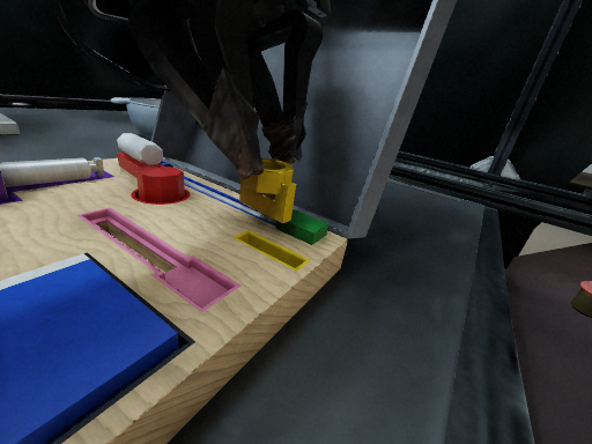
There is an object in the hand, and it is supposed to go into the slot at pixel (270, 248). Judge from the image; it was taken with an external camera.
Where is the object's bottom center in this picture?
(264, 210)

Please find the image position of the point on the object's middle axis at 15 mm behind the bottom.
(266, 186)

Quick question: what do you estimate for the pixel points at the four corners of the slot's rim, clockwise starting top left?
(236, 237), (249, 232), (305, 260), (295, 268)

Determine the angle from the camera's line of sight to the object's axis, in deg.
65.1

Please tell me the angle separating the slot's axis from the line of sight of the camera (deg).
58.4

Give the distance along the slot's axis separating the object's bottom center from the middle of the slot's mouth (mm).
9.9

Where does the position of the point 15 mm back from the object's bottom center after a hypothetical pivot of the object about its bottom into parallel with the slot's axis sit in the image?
(266, 186)

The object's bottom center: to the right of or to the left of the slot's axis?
left

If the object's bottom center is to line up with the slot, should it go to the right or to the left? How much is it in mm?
5.9 mm right

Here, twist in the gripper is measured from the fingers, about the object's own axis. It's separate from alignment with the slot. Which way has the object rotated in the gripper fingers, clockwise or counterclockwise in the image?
Clockwise

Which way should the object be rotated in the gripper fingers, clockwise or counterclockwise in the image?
Counterclockwise

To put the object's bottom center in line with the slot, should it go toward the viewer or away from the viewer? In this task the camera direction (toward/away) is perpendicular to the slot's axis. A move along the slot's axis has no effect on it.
toward

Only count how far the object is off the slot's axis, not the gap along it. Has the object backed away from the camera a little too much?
Yes

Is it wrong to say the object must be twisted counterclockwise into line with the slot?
No
